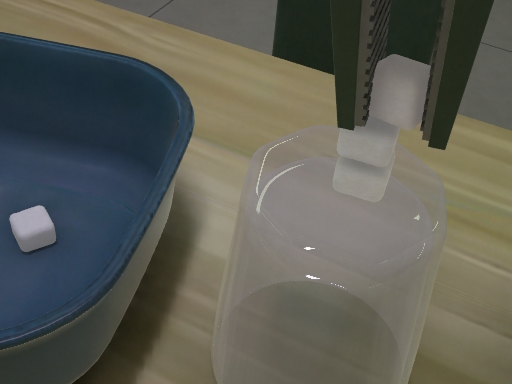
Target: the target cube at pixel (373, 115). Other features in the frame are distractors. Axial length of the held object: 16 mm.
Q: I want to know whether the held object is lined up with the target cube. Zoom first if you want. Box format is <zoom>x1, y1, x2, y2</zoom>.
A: <zoom>280, 20, 450, 190</zoom>
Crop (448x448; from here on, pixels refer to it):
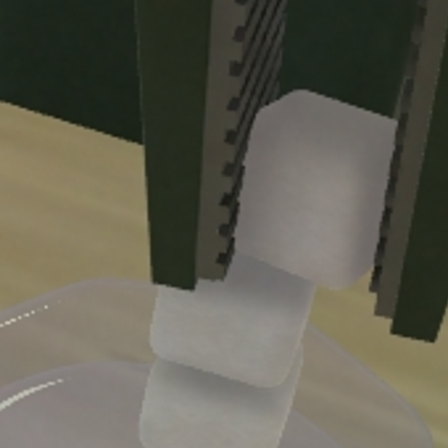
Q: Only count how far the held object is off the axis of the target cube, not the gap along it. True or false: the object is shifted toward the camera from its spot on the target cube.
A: True
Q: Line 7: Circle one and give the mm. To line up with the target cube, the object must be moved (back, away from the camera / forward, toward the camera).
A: Back, away from the camera, 0.7 mm
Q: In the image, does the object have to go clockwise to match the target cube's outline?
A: No.
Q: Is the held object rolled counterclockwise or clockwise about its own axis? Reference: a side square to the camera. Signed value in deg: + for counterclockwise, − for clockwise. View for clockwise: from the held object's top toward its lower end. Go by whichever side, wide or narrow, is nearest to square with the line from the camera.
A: -26
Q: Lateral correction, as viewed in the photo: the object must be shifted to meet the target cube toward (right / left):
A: Left
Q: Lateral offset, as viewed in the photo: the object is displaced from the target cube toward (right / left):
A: Right
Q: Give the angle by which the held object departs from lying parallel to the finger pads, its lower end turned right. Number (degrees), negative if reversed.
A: 0
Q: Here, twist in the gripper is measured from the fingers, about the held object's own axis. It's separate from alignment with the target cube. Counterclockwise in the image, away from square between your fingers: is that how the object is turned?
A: No
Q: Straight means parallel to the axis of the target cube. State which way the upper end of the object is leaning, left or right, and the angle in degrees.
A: Left, 4 degrees
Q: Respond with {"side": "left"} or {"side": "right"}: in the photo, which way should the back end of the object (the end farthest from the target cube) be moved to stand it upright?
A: {"side": "right"}
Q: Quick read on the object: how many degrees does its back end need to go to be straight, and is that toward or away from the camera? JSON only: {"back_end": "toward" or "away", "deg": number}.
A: {"back_end": "toward", "deg": 5}
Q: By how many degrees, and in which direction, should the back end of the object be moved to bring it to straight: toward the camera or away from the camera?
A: 5°, toward the camera
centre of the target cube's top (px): (246, 251)
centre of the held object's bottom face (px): (307, 254)
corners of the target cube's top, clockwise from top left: (198, 197), (326, 232), (298, 308), (164, 271)
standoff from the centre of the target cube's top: 1.9 mm
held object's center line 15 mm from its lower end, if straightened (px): (338, 138)
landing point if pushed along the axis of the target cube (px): (303, 268)
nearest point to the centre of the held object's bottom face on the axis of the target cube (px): (250, 237)
